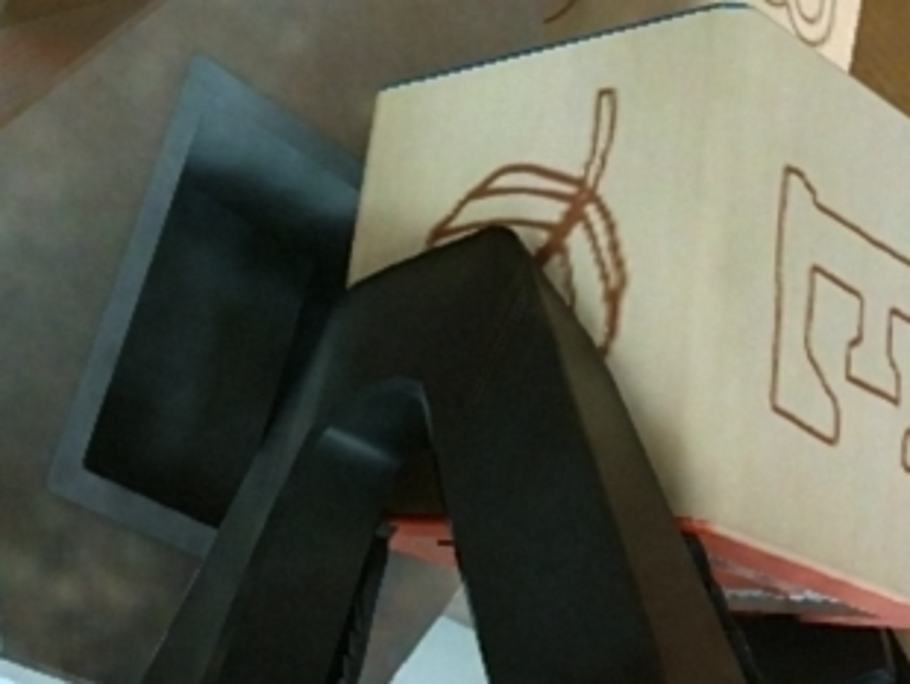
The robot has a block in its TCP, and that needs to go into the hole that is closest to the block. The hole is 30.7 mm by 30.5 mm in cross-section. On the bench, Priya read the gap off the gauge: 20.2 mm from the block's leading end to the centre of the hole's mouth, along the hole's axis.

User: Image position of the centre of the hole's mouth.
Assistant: (286, 349)
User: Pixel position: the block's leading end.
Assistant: (480, 355)
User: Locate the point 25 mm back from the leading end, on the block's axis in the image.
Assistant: (795, 330)
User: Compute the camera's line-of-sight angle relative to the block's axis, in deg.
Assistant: 49°
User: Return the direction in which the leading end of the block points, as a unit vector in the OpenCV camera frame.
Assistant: [-0.67, 0.16, 0.73]
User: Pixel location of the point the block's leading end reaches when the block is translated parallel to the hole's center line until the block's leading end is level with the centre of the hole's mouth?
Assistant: (288, 355)
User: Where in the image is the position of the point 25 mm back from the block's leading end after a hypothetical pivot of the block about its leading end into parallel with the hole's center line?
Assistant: (797, 356)
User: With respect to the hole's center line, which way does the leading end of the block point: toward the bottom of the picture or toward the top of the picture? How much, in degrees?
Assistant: Down, 3°
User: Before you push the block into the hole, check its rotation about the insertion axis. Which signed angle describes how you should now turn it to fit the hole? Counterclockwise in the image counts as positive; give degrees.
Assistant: -6°
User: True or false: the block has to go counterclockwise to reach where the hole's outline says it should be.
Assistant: False.
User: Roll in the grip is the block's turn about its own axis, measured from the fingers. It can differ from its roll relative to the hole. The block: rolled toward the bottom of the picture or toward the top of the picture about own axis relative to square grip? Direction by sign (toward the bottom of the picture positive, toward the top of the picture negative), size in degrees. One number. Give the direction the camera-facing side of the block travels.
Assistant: 14
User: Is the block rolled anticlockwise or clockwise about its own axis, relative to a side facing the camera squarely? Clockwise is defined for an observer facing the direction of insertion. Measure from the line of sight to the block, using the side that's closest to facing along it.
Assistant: Clockwise
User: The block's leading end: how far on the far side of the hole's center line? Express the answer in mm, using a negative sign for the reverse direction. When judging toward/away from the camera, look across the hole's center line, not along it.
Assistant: 0
